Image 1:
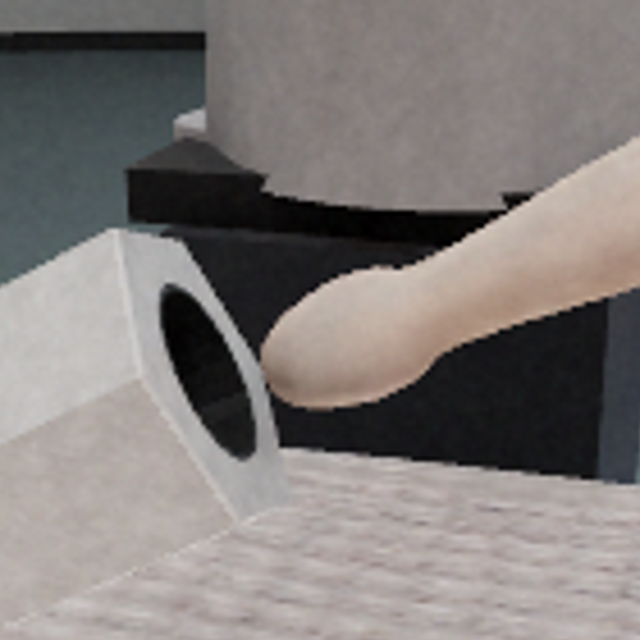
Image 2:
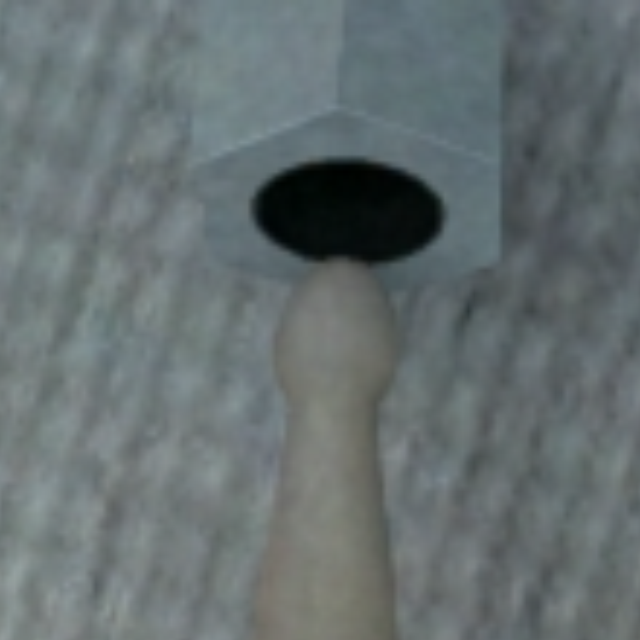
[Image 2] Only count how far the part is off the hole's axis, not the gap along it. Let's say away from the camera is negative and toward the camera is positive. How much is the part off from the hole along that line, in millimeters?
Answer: -3.3 mm
